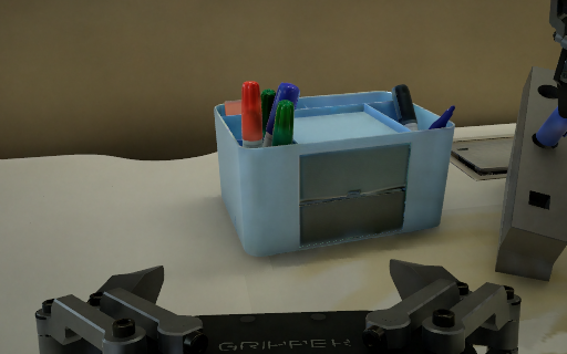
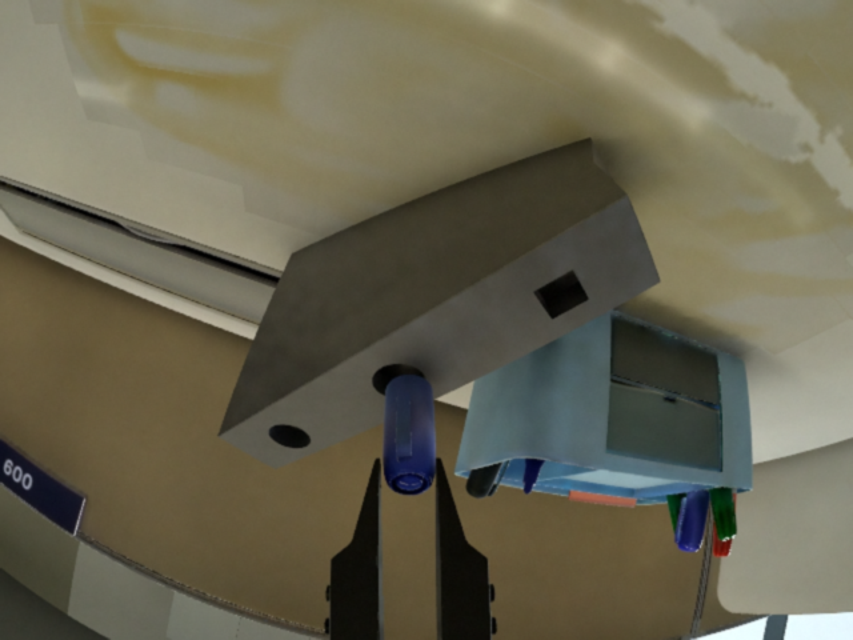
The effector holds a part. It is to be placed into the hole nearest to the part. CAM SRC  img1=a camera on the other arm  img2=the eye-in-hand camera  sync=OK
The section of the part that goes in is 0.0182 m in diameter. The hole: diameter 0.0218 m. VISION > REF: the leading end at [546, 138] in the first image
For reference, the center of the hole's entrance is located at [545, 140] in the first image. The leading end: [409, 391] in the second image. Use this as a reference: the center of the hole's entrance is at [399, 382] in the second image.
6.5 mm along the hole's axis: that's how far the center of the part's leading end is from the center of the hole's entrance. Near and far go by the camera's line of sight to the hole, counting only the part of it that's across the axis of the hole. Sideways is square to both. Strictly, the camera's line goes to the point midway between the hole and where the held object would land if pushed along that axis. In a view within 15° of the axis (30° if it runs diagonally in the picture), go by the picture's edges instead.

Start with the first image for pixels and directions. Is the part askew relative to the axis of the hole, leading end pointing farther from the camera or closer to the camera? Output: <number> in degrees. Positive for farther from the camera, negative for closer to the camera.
5
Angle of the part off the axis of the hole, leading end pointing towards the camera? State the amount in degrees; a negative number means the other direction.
-5
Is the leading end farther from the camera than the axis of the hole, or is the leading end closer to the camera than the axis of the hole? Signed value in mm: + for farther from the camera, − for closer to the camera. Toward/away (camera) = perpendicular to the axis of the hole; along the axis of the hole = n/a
-5
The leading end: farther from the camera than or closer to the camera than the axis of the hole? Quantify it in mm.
5 mm closer
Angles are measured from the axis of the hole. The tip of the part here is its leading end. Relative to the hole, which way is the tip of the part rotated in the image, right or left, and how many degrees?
Left, 9 degrees
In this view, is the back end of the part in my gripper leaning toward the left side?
No
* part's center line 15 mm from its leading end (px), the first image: [555, 127]
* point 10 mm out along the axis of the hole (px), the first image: [549, 132]
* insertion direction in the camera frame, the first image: [0.03, 0.66, 0.75]
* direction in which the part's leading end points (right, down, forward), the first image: [-0.05, 0.54, 0.84]
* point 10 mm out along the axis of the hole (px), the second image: [398, 402]
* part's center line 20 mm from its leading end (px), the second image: [409, 429]
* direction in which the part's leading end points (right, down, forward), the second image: [-0.03, -0.52, 0.86]
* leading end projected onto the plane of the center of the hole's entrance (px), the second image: [409, 379]
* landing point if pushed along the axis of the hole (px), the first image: [543, 143]
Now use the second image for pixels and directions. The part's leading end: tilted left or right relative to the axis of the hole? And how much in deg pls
0°
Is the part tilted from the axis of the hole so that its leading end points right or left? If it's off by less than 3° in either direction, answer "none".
none
